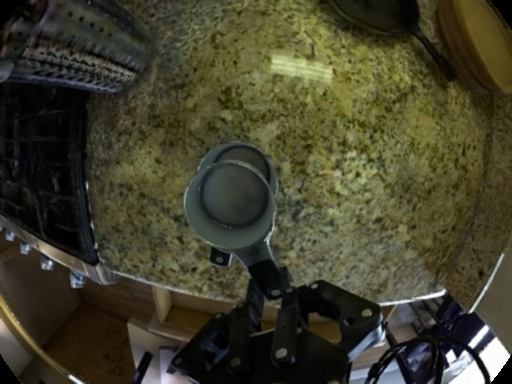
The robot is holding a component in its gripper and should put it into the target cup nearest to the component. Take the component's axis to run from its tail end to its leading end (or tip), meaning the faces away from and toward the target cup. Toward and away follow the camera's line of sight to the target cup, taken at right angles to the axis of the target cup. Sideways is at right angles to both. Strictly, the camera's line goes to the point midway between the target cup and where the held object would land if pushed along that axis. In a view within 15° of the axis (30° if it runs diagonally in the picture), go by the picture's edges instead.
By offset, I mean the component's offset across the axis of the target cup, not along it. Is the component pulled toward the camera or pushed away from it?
pushed

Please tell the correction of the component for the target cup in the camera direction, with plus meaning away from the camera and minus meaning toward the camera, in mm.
-4.1 mm

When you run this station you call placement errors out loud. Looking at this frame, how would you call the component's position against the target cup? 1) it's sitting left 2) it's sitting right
2

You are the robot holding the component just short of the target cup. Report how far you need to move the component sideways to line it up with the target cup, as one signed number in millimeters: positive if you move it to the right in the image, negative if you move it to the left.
-3.8 mm

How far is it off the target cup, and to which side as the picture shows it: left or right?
3.8 mm to the right
